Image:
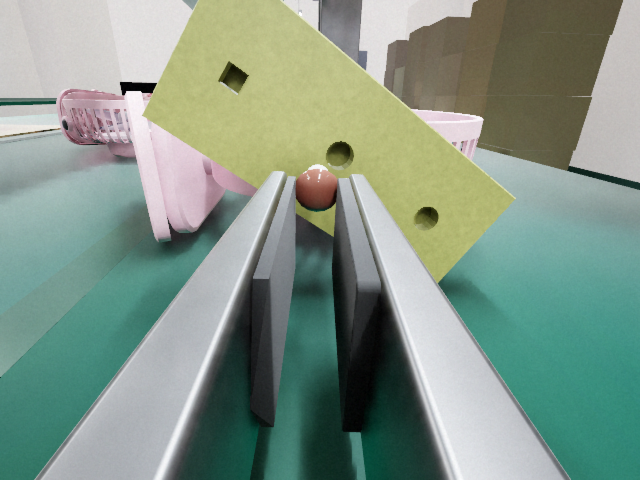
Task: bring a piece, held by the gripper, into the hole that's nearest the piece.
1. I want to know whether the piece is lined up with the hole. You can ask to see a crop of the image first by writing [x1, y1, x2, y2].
[250, 80, 380, 210]
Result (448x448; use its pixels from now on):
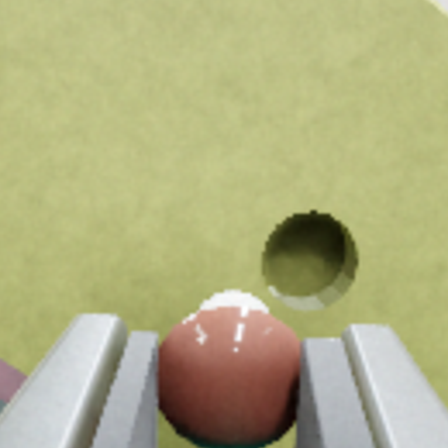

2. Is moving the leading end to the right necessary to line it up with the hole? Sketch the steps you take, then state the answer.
Leading end at [233, 328], hole at [310, 262]
Gap along the axis ≈ 23.5 mm
Pushed straight in, it lands at [215, 279]
Its miss has a component of 94.4 px to the left
Scale that way ≈ 9.63 px/mm
Offset = 94.4 / 9.63 = 9.8 mm
=> Yes

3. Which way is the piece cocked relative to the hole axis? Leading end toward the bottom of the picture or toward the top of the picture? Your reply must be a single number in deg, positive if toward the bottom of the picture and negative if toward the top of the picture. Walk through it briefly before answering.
Leading end at [233, 328]
10 mm back along its center line: [231, 386]
If it were straight, that would be at [243, 357]
The difference has a component of 29.7 px toward the bottom of the picture
At about 12.79 px/mm, that's 29.7 / 12.79 = 2.3 mm
Its back end leans asin(2.3 / 10) = 13° that way, so its leading end points toward the top of the picture
=> -13

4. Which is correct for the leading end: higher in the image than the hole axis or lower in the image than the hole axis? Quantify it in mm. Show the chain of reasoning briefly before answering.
Leading end at [233, 328], hole at [310, 262]
Gap along the axis ≈ 23.5 mm
Pushed straight in, it lands at [215, 279]
Its miss has a component of 16.2 px toward the bottom of the picture
Scale that way ≈ 9.84 px/mm
Offset = 16.2 / 9.84 = 1.6 mm
=> 1.6 mm lower

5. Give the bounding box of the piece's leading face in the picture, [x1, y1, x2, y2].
[193, 291, 273, 365]

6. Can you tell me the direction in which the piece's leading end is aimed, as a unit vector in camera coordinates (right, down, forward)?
[0.01, -0.60, 0.80]
